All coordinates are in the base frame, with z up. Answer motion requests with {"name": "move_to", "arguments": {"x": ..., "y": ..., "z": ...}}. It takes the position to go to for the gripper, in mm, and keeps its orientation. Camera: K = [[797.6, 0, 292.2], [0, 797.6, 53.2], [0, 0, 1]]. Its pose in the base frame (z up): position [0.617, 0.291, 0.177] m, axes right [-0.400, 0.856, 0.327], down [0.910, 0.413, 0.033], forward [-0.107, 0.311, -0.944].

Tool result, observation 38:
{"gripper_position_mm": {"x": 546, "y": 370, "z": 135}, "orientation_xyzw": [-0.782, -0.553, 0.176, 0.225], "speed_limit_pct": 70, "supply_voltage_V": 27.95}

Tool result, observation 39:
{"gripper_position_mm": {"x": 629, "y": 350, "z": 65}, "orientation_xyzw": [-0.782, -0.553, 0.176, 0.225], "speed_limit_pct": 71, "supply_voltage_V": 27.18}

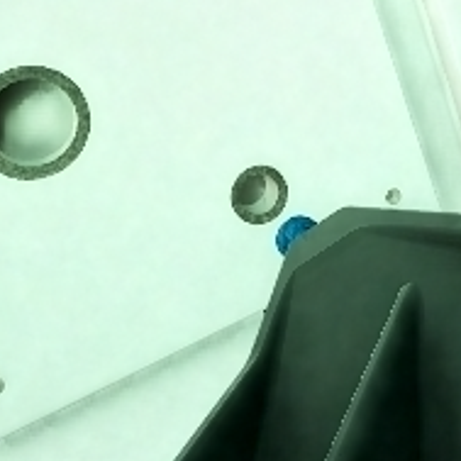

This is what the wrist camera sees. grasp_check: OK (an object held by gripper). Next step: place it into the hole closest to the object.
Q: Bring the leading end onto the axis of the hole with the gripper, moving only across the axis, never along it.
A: {"name": "move_to", "arguments": {"x": 627, "y": 351, "z": 65}}
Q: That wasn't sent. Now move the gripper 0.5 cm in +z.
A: {"name": "move_to", "arguments": {"x": 629, "y": 350, "z": 70}}
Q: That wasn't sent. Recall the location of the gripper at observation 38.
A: {"x": 546, "y": 370, "z": 135}
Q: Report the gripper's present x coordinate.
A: 629 mm
